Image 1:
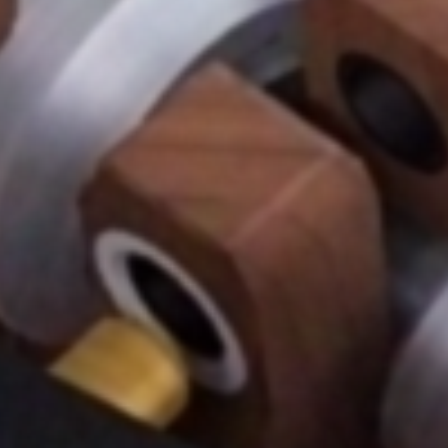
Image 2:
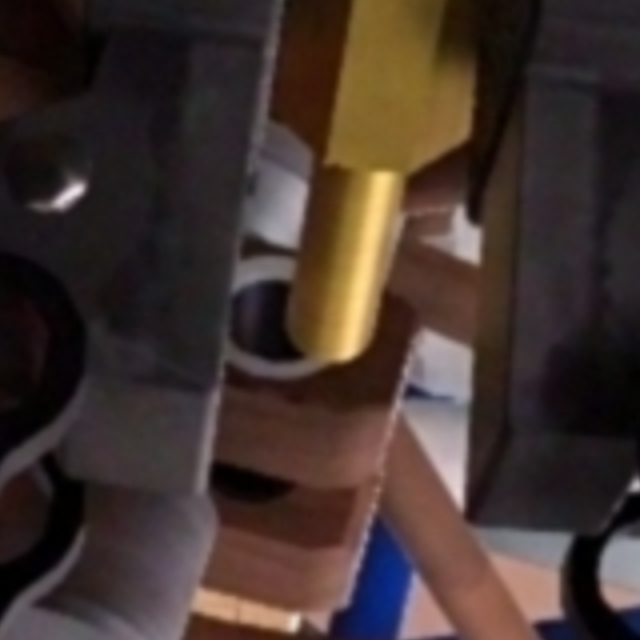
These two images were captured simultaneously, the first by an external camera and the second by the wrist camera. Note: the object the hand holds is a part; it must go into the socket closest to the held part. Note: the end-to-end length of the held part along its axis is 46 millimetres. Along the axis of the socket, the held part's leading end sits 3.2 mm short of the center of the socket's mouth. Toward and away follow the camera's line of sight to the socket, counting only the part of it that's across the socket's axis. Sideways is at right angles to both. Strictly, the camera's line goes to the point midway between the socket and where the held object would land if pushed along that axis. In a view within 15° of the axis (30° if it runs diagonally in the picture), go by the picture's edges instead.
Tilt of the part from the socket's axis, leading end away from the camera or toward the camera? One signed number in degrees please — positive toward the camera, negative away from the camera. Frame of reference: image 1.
-2
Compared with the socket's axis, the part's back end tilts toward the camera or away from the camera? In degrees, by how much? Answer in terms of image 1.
toward, 2°
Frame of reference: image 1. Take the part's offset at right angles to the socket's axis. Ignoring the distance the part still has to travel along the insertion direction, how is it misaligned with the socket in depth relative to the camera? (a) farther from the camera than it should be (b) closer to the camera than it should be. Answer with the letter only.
b
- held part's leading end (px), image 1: [157, 349]
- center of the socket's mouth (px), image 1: [172, 310]
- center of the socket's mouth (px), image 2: [277, 317]
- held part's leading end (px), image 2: [327, 334]
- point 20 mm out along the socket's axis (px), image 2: [308, 80]
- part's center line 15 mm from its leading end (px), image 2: [360, 163]
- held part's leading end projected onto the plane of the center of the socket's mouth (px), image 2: [322, 368]
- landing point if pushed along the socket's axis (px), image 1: [210, 301]
